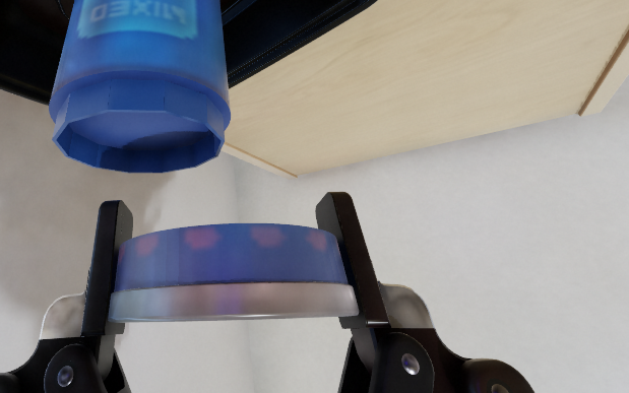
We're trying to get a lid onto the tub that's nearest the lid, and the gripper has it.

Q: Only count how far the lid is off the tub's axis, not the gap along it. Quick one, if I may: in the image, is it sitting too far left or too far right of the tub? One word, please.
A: right
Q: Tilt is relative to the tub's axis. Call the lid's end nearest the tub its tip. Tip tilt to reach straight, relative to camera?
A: 5° toward the camera.
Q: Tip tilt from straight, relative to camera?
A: 5° away from the camera.
